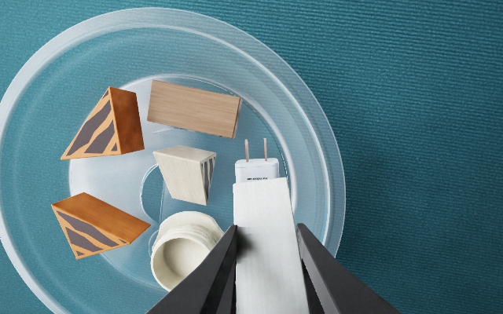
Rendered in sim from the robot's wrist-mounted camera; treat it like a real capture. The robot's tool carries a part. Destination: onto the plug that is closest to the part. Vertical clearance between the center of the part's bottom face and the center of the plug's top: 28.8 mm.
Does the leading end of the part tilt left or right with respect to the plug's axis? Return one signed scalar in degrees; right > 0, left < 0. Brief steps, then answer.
Leading end at (265, 217)
30 mm back along its center line: (265, 252)
If it were straight, that would be at (265, 248)
The difference has a component of 0.7 px right
At about 2.52 px/mm, that's 0.7 / 2.52 = 0.3 mm
Its back end leans asin(0.3 / 30) = 1° that way, so its leading end points left
Answer: -1
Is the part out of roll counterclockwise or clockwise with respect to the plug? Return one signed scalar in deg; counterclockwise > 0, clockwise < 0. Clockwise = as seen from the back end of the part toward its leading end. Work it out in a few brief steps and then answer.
Across its leading end, its midline runs from (239, 219) to (291, 214)
Matched to the plug, that would run from (239, 217) to (291, 216)
So it's rolled about 5° counterclockwise
Answer: 5
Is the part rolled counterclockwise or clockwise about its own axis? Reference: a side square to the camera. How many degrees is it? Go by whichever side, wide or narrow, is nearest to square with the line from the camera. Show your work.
Across its leading end, its midline runs from (239, 219) to (291, 214)
Square to the camera, that would run from (239, 217) to (291, 216)
So it's rolled about 7° counterclockwise
Answer: Counterclockwise, 7°
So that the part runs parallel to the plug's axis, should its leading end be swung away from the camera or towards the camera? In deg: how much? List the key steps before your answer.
Leading end at (265, 217)
30 mm back along its center line: (265, 252)
If it were straight, that would be at (265, 248)
The difference has a component of 4.7 px away from the camera
At about 2.33 px/mm, that's 4.7 / 2.33 = 2.0 mm
Its back end leans asin(2.0 / 30) = 4° that way, so its leading end points towards the camera
Answer: Away, 4°
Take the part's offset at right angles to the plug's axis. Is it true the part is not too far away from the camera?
No
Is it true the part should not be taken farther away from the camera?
Yes
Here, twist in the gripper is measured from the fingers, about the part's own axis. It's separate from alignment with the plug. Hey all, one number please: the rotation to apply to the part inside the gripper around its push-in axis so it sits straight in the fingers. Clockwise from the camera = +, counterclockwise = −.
5°
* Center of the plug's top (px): (258, 195)
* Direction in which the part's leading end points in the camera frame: [0.05, -0.22, 0.97]
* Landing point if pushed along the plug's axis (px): (265, 198)
